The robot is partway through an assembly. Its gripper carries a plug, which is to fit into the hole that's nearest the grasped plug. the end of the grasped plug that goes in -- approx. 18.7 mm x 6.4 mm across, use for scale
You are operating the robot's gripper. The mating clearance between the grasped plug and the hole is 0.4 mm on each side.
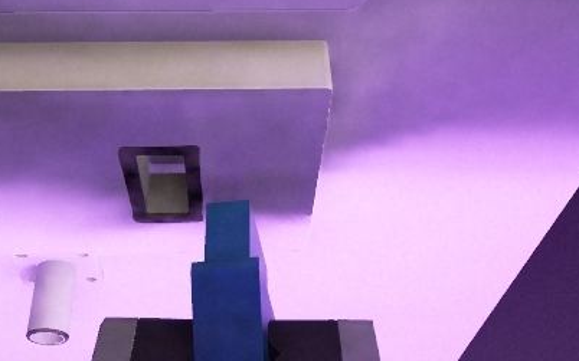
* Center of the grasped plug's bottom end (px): (238, 238)
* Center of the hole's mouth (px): (164, 187)
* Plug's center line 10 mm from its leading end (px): (237, 296)
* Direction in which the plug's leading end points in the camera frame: [0.00, -0.69, 0.73]
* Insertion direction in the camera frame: [-0.02, -0.78, 0.62]
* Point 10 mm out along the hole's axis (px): (161, 245)
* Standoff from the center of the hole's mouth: 8.9 mm
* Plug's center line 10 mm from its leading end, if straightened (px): (239, 300)
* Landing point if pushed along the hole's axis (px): (237, 187)
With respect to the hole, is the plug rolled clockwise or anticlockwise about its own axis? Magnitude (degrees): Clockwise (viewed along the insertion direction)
Anticlockwise, 10°
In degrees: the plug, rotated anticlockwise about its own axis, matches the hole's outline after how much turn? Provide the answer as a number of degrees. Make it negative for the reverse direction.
-10
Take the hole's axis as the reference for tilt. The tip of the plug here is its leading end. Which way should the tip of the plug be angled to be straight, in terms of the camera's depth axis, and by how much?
Toward the camera, 8°
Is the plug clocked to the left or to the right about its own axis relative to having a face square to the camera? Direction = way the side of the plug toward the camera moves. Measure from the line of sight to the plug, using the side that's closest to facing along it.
Left
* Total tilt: 8°
